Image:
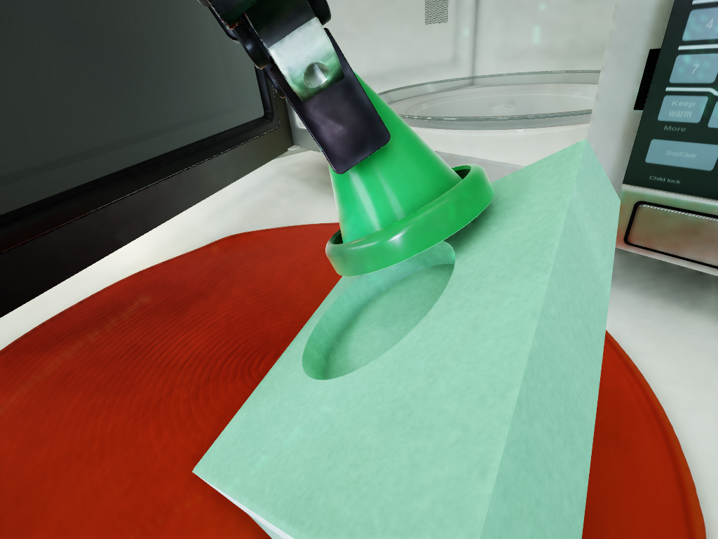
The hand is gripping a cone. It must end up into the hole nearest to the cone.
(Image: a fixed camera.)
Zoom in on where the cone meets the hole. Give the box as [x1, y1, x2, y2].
[270, 60, 670, 460]
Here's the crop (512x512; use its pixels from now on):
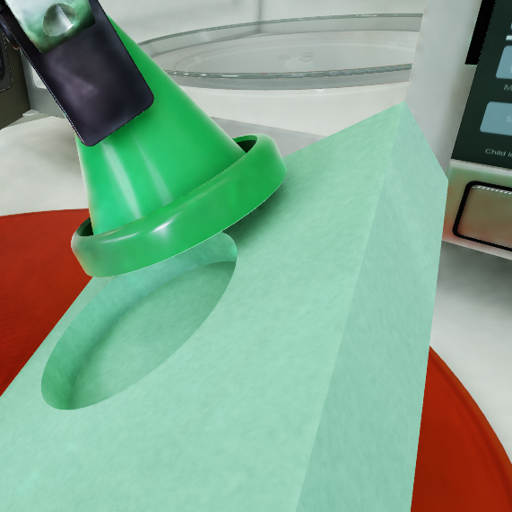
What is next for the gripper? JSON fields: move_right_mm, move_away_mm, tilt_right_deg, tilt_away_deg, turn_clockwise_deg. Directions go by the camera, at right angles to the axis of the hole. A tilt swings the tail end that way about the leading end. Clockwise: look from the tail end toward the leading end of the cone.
{"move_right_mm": -29.8, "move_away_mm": -14.1, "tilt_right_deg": -10, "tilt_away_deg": -2, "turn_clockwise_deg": 0}
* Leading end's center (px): (179, 217)
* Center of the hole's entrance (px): (132, 311)
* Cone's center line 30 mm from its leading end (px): (135, 132)
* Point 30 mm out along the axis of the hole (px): (67, 237)
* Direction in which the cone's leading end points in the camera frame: [0.48, 0.84, 0.26]
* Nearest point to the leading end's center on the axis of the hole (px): (113, 289)
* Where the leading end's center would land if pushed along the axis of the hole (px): (195, 238)
